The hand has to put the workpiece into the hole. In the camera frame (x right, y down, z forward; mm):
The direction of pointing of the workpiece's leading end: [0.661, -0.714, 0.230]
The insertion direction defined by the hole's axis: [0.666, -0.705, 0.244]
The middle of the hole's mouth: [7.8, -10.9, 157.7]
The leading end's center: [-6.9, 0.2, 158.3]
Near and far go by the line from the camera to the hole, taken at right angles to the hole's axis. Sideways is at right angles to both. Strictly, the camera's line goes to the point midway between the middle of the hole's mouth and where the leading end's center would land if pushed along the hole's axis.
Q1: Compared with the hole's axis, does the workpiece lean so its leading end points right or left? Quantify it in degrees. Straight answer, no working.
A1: left, 0.6°
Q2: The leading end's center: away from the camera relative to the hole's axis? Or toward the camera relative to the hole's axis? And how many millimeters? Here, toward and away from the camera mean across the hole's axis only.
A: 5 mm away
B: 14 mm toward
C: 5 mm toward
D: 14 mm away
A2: A
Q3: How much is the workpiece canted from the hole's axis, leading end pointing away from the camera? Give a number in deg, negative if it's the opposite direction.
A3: -0.8
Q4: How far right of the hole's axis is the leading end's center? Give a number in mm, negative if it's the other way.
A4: -3
